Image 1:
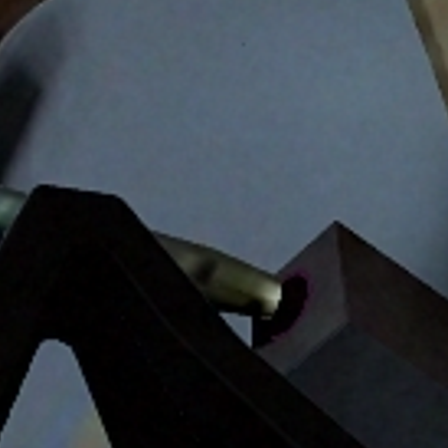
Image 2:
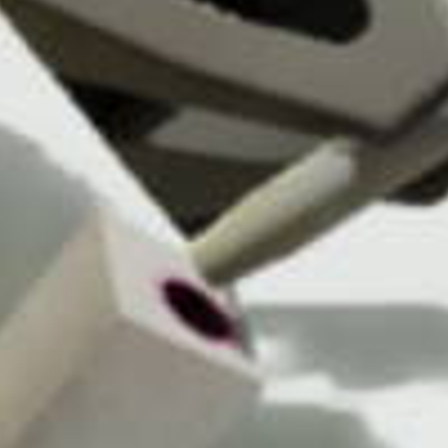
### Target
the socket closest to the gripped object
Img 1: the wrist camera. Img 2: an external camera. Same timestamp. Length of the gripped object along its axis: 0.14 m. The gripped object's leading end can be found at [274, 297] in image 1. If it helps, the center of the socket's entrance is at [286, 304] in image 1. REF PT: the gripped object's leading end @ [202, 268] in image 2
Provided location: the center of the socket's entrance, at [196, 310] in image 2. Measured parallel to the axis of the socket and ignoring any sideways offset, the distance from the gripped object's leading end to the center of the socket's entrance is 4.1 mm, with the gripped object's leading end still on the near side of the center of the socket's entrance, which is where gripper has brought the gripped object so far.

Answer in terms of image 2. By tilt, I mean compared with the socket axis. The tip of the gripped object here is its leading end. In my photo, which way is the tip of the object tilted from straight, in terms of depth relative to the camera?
Toward the camera

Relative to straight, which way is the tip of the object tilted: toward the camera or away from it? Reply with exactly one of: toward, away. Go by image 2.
toward

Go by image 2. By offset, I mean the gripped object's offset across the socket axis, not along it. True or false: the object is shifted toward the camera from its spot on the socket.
False

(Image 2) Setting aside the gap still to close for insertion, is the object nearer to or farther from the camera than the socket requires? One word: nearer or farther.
farther

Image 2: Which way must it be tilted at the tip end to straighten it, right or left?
right

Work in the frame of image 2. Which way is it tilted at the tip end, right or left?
left

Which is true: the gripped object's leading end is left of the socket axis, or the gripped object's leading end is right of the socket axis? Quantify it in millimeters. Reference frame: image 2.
Left, 3 mm
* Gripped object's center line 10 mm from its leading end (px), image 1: [213, 280]
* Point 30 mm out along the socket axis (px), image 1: [138, 204]
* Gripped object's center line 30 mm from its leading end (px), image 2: [410, 136]
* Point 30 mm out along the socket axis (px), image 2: [351, 129]
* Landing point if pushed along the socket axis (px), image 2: [182, 291]
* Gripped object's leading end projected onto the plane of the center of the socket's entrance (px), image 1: [293, 310]

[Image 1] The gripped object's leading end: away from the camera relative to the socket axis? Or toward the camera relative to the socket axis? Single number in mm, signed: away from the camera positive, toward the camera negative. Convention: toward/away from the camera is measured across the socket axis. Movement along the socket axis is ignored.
-3
